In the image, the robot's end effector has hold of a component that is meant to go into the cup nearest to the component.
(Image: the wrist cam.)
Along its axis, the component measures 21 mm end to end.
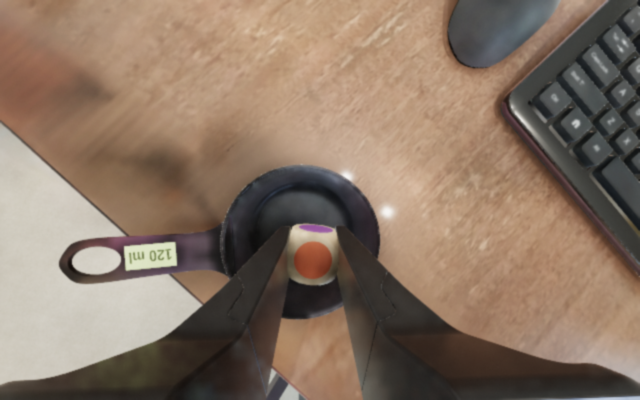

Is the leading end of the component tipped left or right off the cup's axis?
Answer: Right

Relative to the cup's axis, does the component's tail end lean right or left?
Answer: Left

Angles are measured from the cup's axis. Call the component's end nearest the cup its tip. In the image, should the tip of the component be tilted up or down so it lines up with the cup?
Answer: down

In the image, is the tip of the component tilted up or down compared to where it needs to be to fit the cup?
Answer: up

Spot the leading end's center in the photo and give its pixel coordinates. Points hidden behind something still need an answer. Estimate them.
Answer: (313, 245)

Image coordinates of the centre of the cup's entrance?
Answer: (302, 242)

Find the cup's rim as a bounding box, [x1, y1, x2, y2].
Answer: [223, 167, 377, 316]

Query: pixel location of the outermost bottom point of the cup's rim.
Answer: (302, 318)

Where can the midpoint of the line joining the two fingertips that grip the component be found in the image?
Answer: (309, 235)

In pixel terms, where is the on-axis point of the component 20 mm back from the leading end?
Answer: (313, 259)

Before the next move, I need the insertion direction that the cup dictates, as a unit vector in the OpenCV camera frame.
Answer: [-0.09, 0.00, 1.00]

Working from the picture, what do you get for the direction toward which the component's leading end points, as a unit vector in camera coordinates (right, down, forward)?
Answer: [-0.03, -0.07, 1.00]

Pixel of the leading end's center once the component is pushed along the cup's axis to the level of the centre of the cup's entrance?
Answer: (312, 241)
